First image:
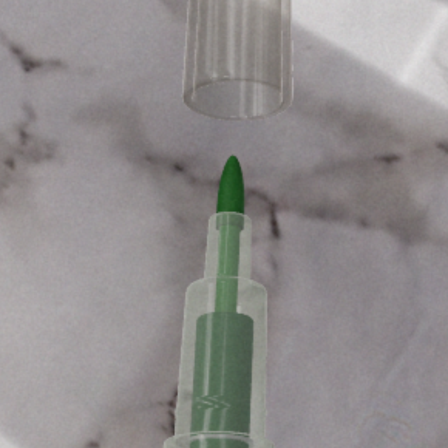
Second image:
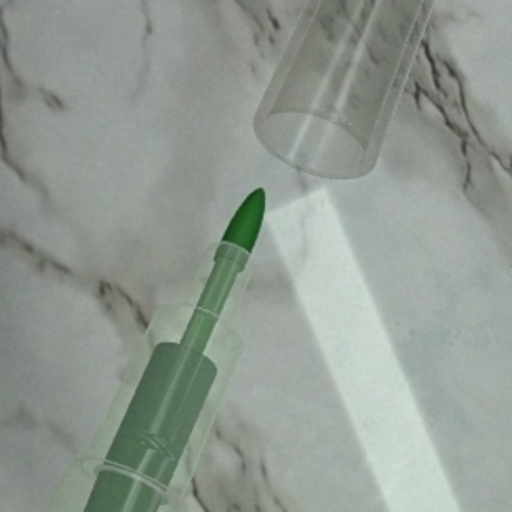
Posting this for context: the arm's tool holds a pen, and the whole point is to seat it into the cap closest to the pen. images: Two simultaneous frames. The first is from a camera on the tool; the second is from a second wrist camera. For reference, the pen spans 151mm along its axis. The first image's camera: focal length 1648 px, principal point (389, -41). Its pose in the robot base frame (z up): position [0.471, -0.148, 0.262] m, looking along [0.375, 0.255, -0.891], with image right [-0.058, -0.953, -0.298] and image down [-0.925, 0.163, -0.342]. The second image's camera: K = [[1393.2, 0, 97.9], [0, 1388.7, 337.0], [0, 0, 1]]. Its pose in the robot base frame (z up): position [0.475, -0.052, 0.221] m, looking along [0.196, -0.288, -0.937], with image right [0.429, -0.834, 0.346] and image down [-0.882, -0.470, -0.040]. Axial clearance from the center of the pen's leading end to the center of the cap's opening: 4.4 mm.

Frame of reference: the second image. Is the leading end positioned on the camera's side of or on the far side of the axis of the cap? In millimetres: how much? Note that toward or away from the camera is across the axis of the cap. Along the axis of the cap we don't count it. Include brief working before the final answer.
The second image: leading end at (261, 188), cap at (313, 143)
The first image: leading end at (233, 155), cap at (237, 100)
Let g be the gap along the axis, d the offset away from the second image's camera, and s the offset to the right in the second image
s ≈ -2.4 mm
In the second image it looks 4.8 mm out along the axis: 0.88 g + 0.47 d + 0.01 s = 4.8
In the first image it looks -0.3 mm across the axis (right is positive): 0.71 d + 0.71 s = -0.3
Solving: g = 4.4 mm, d = 2.0 mm
=> 2.0 mm to the far side

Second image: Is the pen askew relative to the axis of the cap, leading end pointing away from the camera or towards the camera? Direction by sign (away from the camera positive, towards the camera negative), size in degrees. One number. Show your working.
If it were straight, the pen would be seen about 64° from end-on
It's seen about 63° from end-on
Its rear end leans 64 - 63 = 1° towards the camera, so its leading end points away from the camera
=> 1

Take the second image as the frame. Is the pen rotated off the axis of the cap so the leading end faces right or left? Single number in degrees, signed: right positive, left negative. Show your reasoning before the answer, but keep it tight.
Leading end at (261, 188)
20 mm back along its center line: (166, 403)
If it were straight, that would be at (170, 406)
The difference has a component of 4.0 px left
At about 13.08 px/mm, that's 4.0 / 13.08 = 0.3 mm
Its rear end leans asin(0.3 / 20) = 1° that way, so its leading end points right
=> 1
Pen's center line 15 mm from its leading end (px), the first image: (225, 309)
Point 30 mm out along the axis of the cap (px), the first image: (230, 419)
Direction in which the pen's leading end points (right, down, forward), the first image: [0.00, -0.88, 0.48]
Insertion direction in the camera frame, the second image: [0.39, -0.87, 0.30]
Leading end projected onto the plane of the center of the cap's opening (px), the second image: (280, 143)
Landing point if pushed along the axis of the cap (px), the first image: (234, 113)
